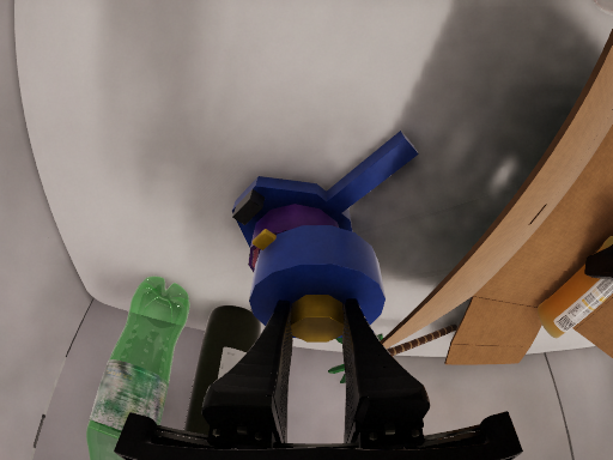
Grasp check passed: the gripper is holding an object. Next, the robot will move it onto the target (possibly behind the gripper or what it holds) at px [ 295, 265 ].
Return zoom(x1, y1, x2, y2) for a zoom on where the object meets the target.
zoom(200, 120, 440, 360)
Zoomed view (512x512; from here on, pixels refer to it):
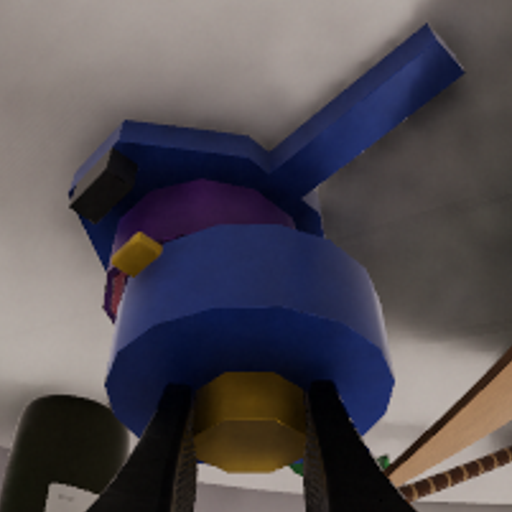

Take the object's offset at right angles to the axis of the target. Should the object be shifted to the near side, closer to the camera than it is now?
No
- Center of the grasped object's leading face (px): (249, 322)
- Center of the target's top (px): (203, 309)
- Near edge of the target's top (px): (203, 232)
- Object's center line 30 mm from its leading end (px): (249, 414)
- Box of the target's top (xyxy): [102, 234, 306, 368]
